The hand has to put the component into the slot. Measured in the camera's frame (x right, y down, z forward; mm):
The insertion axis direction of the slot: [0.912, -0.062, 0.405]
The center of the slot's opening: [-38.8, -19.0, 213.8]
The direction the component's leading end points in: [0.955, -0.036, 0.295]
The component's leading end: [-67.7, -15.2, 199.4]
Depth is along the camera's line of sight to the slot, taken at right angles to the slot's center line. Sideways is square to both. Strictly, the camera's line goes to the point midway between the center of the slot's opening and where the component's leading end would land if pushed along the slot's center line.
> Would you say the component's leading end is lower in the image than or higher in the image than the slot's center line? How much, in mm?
Lower, 1.7 mm

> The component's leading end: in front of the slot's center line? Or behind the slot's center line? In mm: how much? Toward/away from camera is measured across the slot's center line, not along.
In front, 1.5 mm

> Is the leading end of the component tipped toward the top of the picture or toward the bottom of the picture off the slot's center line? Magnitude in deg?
Down, 1°

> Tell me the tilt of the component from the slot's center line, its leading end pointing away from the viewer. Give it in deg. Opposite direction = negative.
-7
